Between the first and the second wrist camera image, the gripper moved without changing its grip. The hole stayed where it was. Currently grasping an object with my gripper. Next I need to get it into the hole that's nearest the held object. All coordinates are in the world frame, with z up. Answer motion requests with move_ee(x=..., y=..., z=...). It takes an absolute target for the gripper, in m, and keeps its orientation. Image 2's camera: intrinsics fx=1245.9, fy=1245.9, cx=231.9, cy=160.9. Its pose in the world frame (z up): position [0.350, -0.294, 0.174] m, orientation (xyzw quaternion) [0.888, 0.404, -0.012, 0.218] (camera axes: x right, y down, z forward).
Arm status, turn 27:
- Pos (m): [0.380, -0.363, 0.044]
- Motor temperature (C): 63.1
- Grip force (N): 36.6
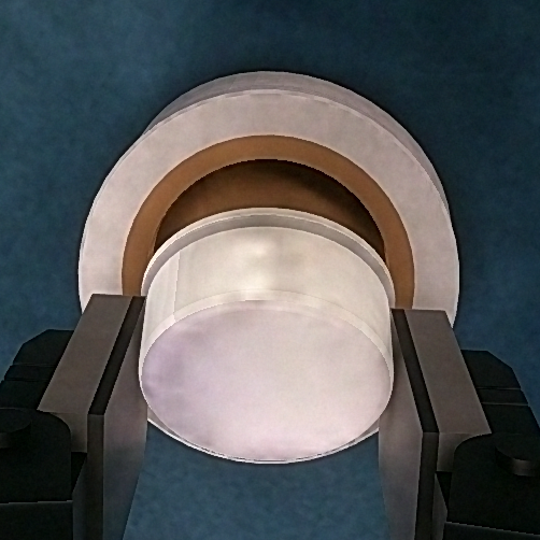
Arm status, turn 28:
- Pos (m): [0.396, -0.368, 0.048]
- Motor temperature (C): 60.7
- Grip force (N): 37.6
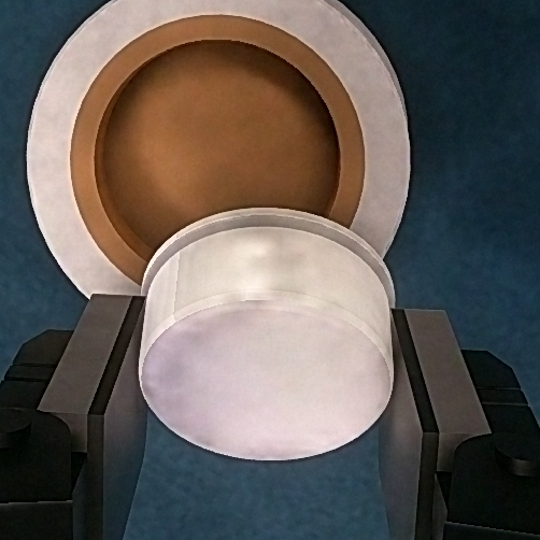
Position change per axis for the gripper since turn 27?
[0.016, -0.005, 0.004]
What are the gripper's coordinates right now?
[0.396, -0.368, 0.048]
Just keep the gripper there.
move_ee(x=0.396, y=-0.368, z=0.048)
